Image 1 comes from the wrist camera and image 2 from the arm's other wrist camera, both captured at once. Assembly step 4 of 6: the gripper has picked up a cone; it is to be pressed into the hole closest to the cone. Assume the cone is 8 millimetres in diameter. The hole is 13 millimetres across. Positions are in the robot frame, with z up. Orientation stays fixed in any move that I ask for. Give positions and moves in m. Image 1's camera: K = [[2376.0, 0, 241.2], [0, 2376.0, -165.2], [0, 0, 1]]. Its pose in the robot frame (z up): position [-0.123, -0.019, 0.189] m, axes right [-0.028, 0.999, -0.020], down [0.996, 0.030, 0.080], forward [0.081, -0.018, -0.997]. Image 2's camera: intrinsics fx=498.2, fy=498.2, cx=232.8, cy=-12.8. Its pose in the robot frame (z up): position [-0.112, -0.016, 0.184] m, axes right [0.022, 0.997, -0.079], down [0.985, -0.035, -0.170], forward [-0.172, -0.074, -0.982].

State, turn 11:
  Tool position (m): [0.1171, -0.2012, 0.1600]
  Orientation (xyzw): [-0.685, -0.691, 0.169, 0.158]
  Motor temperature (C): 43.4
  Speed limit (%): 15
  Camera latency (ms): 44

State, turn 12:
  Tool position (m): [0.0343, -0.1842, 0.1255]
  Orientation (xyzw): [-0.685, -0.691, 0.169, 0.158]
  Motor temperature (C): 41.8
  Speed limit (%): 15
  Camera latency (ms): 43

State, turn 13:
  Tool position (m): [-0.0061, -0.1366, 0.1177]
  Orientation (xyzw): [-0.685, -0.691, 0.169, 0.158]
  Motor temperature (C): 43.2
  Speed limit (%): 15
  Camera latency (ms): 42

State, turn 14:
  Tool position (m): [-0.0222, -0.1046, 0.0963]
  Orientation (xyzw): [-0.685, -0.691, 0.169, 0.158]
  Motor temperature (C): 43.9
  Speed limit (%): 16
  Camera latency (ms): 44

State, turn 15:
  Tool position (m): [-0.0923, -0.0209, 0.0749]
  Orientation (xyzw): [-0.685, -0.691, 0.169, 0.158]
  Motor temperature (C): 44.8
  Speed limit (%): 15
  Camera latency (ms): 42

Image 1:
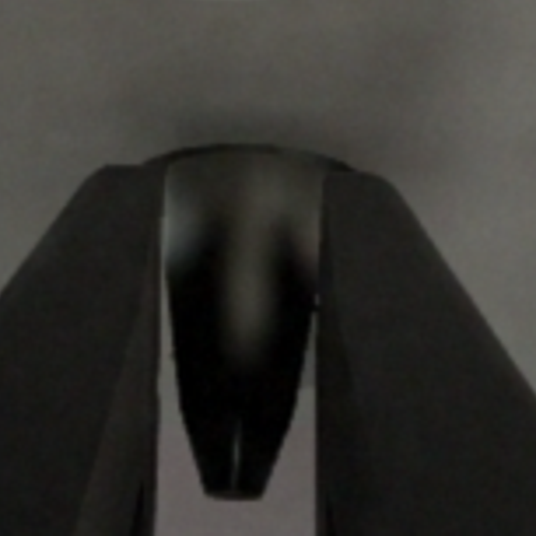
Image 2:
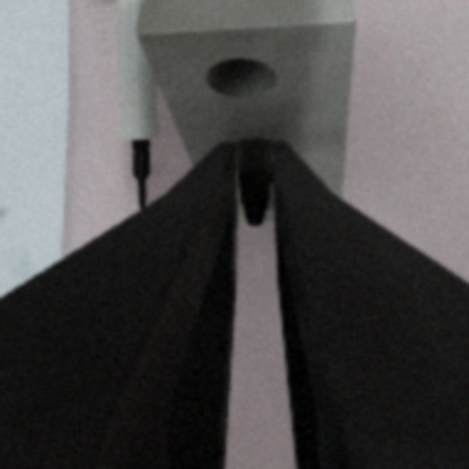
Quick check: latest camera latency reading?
42 ms
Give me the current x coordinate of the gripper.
-0.0923 m
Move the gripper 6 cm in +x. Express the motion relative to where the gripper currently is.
[0.0600, 0.0000, 0.0000]
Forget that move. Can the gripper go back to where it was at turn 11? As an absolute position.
[0.1171, -0.2012, 0.1600]
